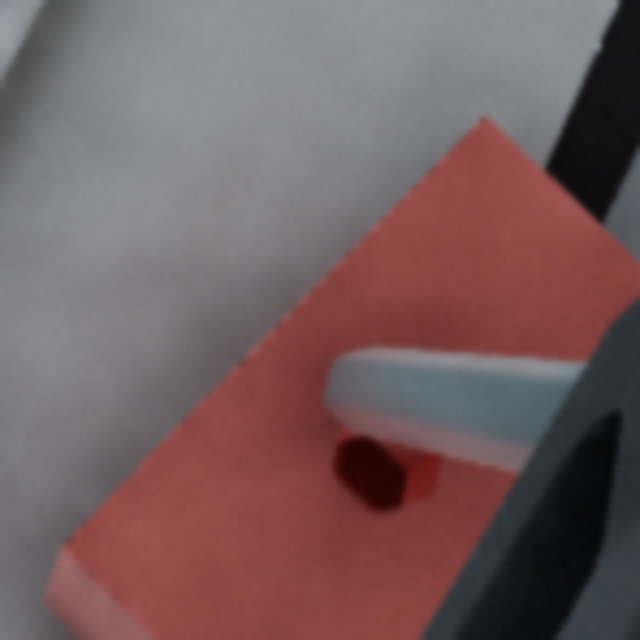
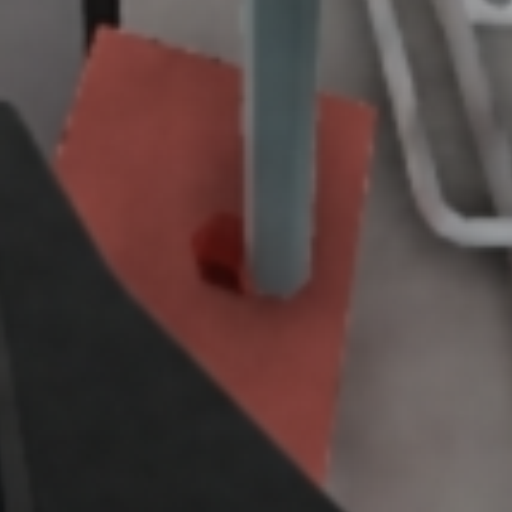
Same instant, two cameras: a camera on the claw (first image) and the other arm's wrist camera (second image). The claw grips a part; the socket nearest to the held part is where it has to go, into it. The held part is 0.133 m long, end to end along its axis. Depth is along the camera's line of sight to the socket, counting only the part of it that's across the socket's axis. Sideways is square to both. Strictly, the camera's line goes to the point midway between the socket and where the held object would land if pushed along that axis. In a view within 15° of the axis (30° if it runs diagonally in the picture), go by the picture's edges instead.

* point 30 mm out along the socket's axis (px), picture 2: (275, 156)
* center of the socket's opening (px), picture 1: (388, 455)
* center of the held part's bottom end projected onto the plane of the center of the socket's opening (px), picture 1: (357, 398)
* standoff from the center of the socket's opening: 3.5 mm
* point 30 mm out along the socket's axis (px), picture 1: (459, 385)
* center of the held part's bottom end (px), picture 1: (364, 390)
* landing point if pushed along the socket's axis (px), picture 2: (271, 280)
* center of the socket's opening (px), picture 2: (231, 252)

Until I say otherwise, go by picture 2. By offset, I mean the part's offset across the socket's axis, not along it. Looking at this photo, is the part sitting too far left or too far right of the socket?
It's sitting too far right.

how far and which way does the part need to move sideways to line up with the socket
6.5 mm left
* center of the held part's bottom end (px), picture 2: (277, 271)
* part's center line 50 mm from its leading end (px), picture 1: (525, 414)

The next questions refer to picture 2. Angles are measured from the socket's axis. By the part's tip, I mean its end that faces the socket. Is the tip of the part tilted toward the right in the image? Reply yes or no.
yes

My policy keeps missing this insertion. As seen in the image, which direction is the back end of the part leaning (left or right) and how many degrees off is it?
Left, 14.8 degrees

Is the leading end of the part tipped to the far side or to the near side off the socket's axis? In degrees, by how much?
near side, 5.6°

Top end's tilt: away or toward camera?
away
